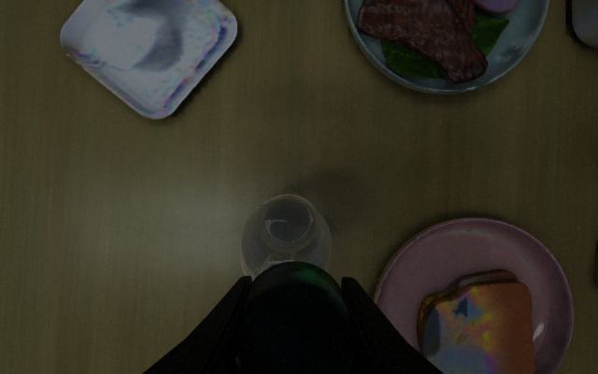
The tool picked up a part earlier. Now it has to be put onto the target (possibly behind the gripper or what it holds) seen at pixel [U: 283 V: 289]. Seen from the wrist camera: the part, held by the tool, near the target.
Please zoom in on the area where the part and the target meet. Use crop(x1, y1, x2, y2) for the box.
crop(180, 164, 390, 374)
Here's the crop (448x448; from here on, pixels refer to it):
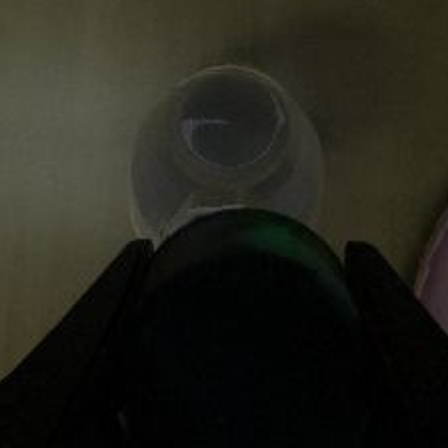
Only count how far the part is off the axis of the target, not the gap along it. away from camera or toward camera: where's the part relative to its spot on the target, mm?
toward camera, 3.7 mm
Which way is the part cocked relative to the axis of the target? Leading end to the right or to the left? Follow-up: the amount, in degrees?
0 deg
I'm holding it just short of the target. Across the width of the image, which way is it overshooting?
To the right.
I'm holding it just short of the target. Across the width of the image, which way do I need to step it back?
To the left.
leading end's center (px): (244, 319)
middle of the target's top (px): (220, 267)
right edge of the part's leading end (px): (357, 320)
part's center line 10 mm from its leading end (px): (244, 353)
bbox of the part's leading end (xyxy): [130, 208, 356, 431]
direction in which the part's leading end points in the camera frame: [-0.02, -0.01, 1.00]
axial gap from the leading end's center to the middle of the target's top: 31.5 mm
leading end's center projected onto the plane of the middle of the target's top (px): (241, 247)
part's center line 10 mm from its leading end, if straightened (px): (245, 354)
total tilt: 1 deg
